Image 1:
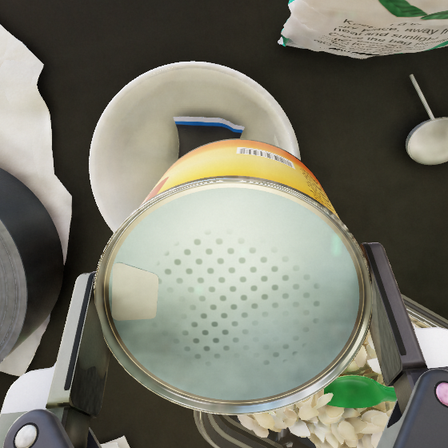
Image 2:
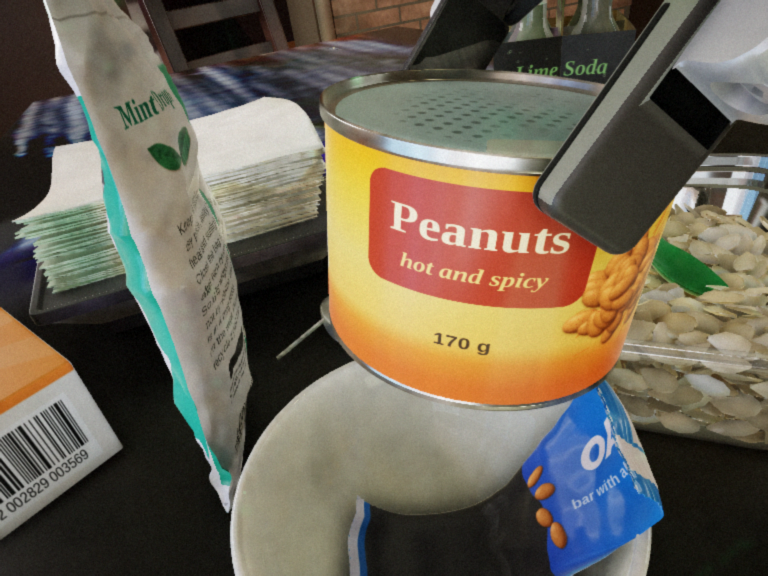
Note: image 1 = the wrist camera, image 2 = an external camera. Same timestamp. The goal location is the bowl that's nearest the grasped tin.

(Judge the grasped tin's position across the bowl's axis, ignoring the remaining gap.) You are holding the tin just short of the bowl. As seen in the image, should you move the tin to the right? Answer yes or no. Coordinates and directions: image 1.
No
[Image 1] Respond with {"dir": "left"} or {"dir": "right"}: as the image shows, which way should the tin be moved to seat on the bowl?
{"dir": "left"}
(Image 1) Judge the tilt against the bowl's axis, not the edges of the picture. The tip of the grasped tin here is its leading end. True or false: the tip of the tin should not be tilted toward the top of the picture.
True
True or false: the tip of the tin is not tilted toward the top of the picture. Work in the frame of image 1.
False
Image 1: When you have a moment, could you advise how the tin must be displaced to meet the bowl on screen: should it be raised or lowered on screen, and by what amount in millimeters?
Raised, 22.3 mm
